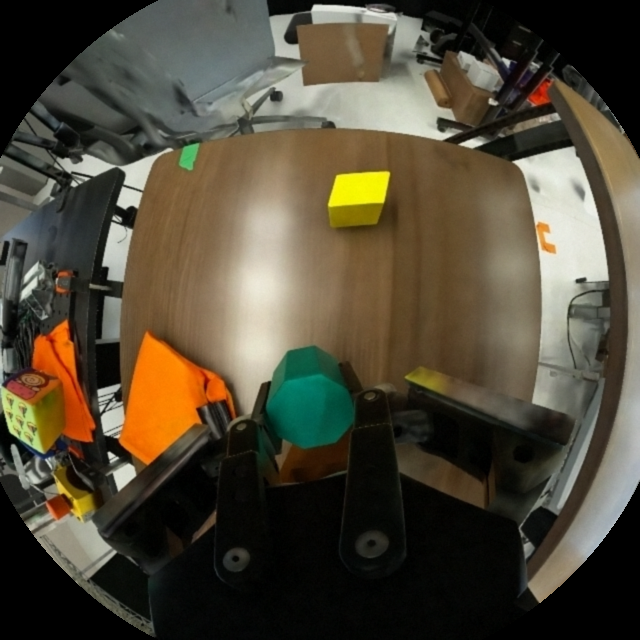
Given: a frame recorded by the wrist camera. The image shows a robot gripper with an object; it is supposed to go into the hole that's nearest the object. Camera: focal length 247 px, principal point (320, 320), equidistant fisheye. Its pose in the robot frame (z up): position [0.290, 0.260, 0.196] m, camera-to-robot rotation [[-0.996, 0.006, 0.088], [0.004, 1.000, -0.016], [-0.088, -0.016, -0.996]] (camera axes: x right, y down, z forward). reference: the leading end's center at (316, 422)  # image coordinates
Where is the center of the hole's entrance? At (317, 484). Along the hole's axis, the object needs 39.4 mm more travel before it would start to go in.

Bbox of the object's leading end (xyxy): [299, 401, 339, 449]
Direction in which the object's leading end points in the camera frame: [0.19, 0.96, 0.22]
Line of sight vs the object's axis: 54°
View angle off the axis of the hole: 55°
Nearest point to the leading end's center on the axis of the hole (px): (299, 427)

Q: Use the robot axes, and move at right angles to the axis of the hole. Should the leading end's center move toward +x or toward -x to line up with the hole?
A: +x

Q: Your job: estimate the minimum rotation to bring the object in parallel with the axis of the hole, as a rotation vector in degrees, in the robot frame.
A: [14, 3, 4]

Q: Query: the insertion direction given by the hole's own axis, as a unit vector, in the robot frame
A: [-0.24, 0.97, 0.00]

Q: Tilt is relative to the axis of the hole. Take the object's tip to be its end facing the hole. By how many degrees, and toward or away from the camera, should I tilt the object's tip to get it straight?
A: 15 degrees, toward the camera.

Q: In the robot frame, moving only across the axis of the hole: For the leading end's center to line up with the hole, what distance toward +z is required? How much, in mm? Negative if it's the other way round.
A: +2.1

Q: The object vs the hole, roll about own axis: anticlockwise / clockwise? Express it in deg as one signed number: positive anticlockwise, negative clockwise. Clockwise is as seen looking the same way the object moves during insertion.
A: +8

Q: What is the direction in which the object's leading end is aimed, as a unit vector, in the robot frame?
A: [-0.16, 0.96, -0.25]

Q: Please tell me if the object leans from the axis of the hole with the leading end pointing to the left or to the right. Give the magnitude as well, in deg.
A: Left, 1°
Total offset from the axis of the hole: 9.7 mm
